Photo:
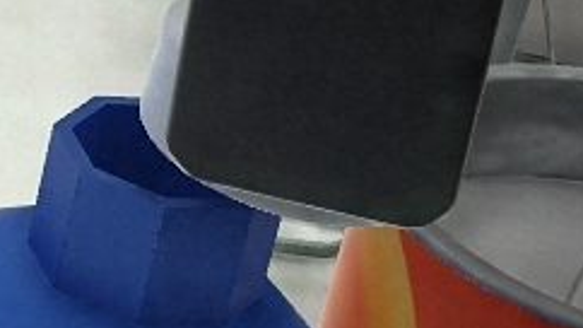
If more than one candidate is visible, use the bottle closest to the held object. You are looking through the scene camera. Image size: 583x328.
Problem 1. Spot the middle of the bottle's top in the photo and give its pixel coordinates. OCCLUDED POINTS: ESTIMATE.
x=173, y=150
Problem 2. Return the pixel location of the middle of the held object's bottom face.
x=286, y=148
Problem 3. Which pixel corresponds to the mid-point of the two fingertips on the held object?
x=332, y=104
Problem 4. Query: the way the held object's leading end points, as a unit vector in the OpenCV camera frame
[-0.21, 0.87, 0.44]
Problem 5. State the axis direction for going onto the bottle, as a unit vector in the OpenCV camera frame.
[-0.17, 0.89, 0.42]
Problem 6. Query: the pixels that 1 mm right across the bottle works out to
12.4
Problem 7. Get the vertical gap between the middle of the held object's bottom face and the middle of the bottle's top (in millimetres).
3.6
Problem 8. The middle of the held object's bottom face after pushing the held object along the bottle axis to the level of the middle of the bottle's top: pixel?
x=276, y=187
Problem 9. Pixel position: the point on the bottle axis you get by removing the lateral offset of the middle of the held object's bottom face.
x=182, y=111
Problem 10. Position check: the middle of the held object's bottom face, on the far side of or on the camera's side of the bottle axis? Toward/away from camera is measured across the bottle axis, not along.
camera's side
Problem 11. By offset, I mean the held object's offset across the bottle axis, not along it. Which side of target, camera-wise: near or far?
Near.
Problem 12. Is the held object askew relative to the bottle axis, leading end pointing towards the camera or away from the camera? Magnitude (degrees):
1° away
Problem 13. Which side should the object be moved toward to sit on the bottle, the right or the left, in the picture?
left
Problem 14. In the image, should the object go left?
Yes
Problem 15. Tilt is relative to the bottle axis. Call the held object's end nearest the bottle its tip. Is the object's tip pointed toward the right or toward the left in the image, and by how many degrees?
Toward the left, 2°
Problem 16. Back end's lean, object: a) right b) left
a
